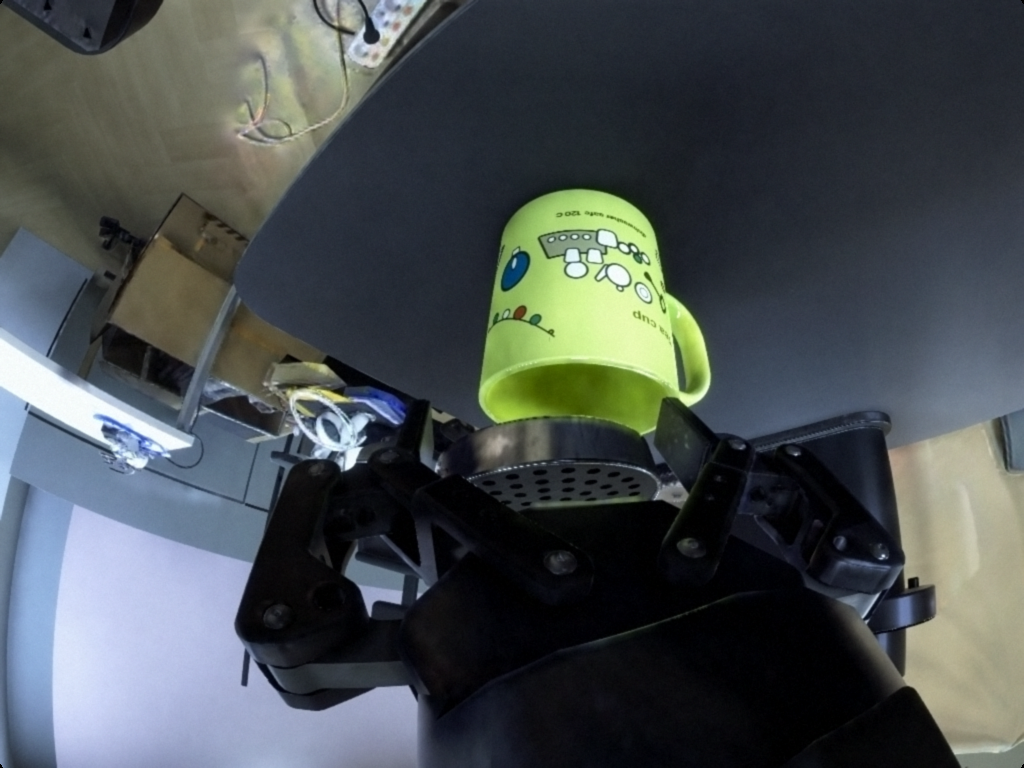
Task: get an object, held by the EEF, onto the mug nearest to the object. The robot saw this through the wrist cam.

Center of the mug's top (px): [579, 410]
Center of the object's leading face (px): [543, 466]
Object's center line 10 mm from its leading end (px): [545, 489]
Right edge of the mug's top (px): [678, 412]
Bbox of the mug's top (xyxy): [478, 359, 679, 444]
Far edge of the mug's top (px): [575, 444]
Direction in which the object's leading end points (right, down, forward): [-0.06, -0.83, 0.56]
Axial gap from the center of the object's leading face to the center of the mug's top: 25.7 mm
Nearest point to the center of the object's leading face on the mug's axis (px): [578, 468]
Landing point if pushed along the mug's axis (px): [546, 408]
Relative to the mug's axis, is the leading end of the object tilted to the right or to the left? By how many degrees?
8.5° left
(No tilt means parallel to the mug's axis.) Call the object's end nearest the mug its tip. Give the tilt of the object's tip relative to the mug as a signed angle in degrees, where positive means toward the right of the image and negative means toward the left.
-8.5°
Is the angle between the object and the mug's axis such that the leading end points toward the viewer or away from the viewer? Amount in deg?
6.3° away
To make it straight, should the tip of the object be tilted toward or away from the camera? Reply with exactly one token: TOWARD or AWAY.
TOWARD
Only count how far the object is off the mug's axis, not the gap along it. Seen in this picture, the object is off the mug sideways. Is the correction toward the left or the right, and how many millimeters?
Toward the right, 14.2 mm
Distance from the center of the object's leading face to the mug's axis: 14.2 mm
